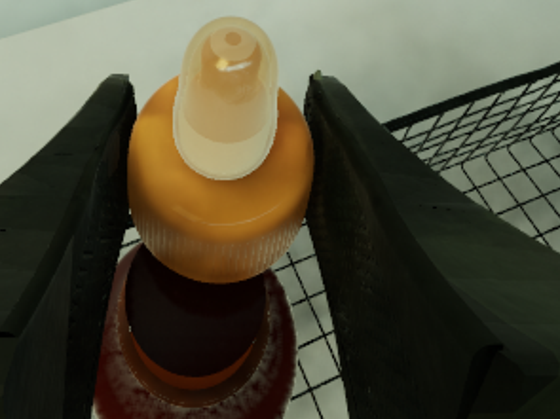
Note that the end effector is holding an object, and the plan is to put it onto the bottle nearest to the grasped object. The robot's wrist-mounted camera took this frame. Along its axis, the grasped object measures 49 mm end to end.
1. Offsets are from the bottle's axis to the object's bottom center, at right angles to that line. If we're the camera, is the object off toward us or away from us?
away from us
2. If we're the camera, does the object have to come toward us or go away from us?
toward us
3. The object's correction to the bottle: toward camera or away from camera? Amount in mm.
Toward camera, 15.7 mm.
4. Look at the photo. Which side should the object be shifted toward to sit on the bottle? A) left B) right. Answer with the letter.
A
